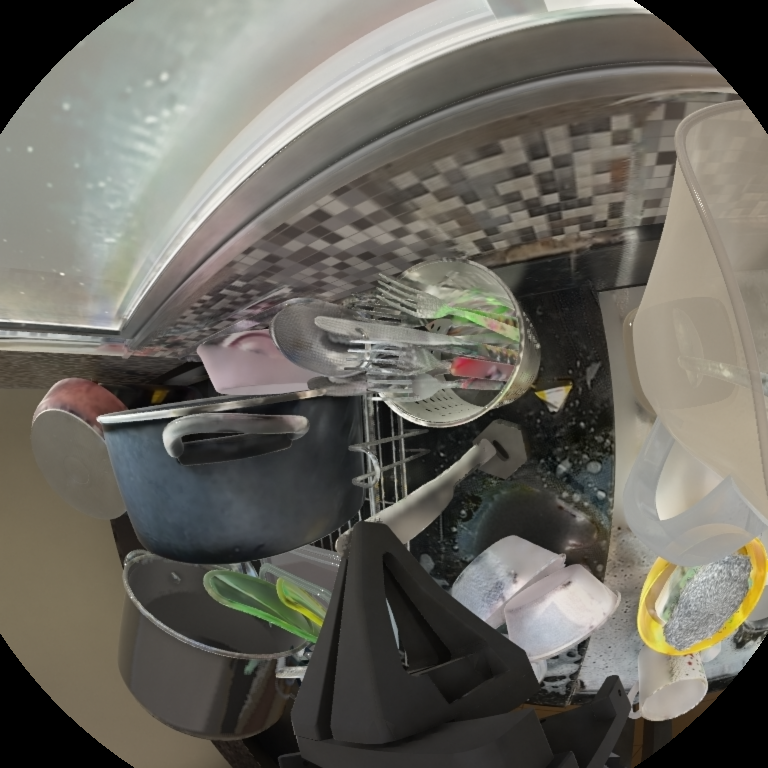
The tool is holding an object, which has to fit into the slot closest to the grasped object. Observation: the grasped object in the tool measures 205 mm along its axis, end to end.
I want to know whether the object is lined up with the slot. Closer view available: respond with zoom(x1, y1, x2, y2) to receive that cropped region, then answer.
zoom(440, 380, 540, 480)
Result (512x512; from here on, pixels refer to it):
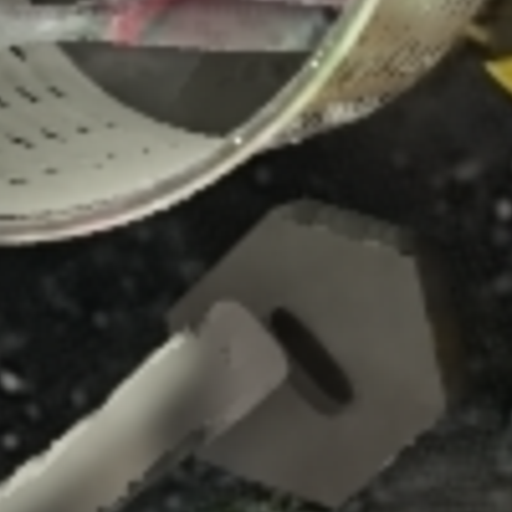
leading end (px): (260, 331)
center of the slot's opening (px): (304, 362)
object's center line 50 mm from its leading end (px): (184, 400)
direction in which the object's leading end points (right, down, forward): [0.53, -0.03, 0.85]
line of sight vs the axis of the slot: 17°
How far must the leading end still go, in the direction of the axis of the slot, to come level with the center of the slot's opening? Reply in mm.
Hard to tell from this far: about 0 to 29 mm. A closer look would help.
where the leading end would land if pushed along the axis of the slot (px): (275, 321)
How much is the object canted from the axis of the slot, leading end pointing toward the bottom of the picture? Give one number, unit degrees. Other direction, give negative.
-3
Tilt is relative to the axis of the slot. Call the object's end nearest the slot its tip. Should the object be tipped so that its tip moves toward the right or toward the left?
Its tip should move toward the right.
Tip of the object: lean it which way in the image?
Right
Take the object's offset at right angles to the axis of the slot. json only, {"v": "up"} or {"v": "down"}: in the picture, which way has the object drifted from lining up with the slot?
{"v": "up"}
